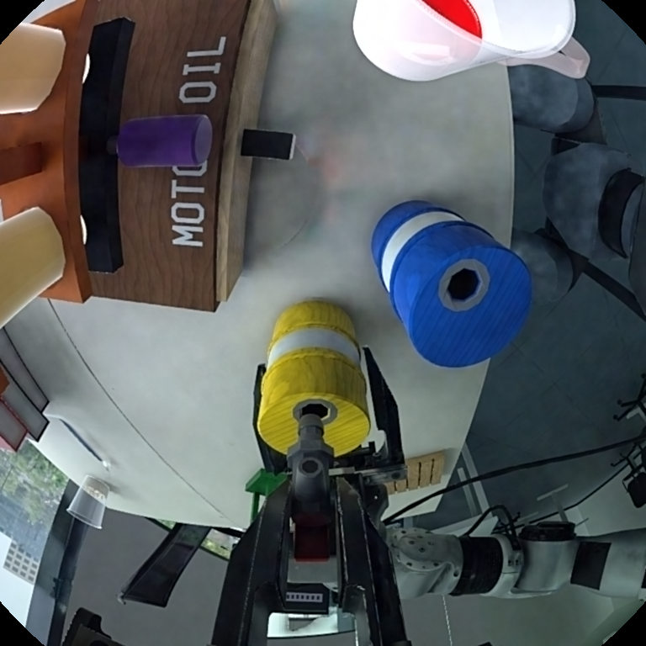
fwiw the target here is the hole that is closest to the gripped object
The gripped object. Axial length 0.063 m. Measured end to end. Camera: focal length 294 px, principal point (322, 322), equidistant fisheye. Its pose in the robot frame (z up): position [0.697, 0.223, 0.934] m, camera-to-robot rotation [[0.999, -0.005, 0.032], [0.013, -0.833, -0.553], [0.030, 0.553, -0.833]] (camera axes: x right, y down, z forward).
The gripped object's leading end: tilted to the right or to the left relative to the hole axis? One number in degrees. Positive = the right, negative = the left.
0
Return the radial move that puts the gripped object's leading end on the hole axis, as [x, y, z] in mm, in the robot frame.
[2.0, -3.2, 0.0]
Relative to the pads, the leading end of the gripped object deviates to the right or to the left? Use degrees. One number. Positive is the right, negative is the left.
0
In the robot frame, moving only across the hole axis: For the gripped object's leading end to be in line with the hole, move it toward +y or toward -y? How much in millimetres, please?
3 mm -y
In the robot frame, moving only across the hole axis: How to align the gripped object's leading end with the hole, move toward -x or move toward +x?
+x
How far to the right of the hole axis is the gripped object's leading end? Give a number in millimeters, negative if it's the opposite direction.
-2
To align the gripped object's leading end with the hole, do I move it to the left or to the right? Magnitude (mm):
2 mm right
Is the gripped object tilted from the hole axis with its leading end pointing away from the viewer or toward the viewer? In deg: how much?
5 degrees away
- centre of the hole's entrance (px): (315, 413)
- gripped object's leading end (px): (310, 420)
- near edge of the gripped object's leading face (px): (310, 412)
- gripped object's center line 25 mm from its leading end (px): (310, 464)
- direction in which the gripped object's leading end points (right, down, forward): [-0.03, -0.48, 0.88]
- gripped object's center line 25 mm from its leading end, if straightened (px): (311, 467)
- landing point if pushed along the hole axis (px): (310, 409)
